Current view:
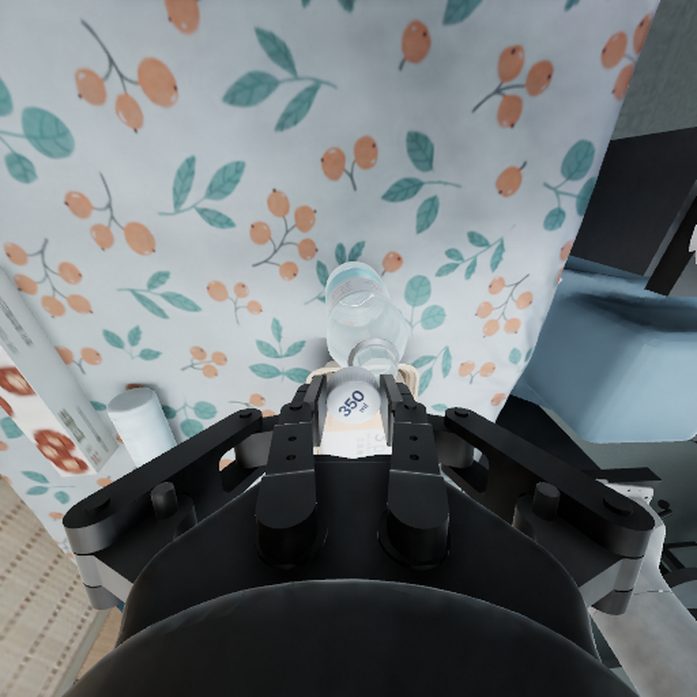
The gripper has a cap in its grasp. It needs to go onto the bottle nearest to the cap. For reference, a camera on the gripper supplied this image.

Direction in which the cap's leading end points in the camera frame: [-0.04, -0.48, 0.88]
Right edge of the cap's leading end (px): [377, 383]
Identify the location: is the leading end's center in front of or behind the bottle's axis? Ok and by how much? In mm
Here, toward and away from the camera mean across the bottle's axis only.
Behind, 3.2 mm
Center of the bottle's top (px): [377, 375]
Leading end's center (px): [352, 387]
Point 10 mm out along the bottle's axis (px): [380, 385]
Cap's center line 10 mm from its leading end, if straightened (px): [354, 399]
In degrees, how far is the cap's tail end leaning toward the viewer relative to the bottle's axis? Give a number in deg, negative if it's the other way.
2
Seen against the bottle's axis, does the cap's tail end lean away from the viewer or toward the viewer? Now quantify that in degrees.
Toward, 2 deg
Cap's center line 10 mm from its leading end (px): [353, 398]
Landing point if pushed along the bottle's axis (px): [352, 384]
